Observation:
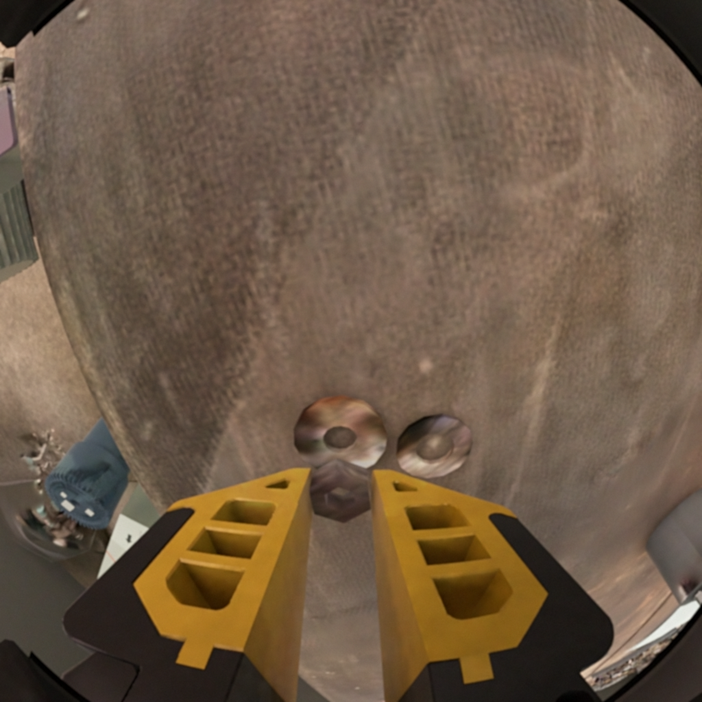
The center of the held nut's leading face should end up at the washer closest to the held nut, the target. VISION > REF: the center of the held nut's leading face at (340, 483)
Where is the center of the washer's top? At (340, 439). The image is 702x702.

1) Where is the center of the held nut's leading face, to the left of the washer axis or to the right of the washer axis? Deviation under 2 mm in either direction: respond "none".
none
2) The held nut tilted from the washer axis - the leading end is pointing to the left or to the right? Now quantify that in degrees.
right, 1 degree
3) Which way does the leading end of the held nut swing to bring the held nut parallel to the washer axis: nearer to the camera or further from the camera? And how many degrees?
nearer, 5 degrees
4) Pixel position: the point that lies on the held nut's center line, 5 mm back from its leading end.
(340, 495)
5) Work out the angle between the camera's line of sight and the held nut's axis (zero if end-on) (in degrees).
39 degrees
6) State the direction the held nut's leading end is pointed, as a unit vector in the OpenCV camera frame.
[-0.01, -0.31, 0.95]
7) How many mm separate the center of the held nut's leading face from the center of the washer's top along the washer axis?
19.6 mm
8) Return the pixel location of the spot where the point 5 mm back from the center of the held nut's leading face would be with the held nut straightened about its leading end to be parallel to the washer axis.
(340, 496)
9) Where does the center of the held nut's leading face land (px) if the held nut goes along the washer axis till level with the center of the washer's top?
(340, 440)
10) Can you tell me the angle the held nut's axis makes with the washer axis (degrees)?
5 degrees
